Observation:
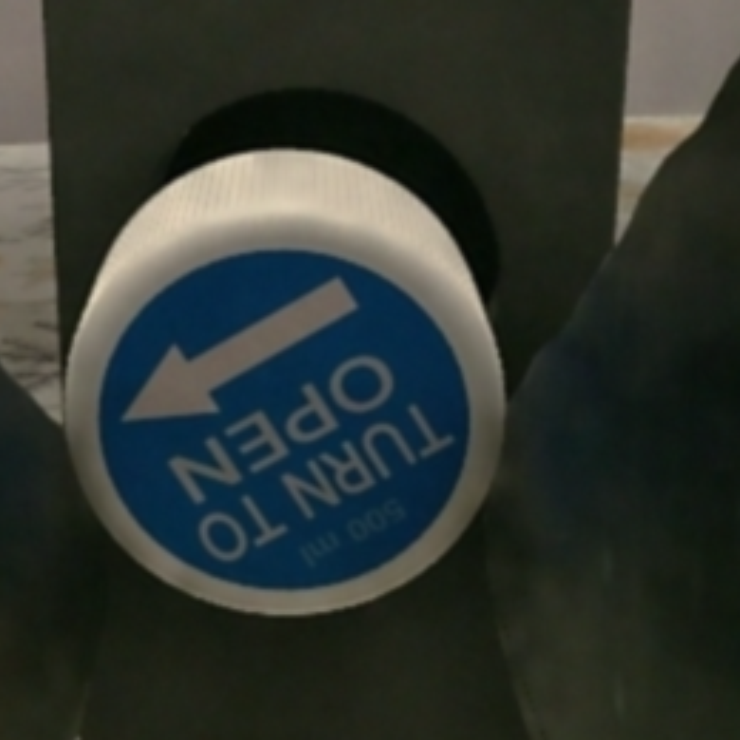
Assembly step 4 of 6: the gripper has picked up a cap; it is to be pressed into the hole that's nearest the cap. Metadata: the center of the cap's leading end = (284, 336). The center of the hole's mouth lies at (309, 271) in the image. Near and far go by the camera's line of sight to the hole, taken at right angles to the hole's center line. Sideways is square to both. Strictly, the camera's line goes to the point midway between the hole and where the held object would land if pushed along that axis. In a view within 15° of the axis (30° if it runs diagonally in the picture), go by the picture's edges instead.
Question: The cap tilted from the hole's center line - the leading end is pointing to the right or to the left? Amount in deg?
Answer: 9° left
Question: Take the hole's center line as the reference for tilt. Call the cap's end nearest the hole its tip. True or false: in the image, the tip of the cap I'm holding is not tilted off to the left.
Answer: False
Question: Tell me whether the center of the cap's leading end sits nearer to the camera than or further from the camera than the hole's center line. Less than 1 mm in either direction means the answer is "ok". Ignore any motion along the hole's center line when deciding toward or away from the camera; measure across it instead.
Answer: Further
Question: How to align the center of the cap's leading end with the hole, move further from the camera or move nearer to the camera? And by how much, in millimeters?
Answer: 2 mm nearer
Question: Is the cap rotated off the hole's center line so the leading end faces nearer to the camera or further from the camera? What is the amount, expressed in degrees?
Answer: 5° further
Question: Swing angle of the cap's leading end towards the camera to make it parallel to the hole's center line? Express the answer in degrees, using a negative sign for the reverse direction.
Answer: 5
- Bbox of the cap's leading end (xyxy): [90, 148, 479, 511]
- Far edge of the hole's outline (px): (240, 422)
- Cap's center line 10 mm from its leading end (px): (283, 390)
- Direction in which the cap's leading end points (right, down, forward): [0.04, -0.25, 0.97]
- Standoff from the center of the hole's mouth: 10 mm
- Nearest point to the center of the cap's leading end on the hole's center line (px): (288, 315)
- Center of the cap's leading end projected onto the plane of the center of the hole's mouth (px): (305, 290)
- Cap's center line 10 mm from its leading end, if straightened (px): (259, 391)
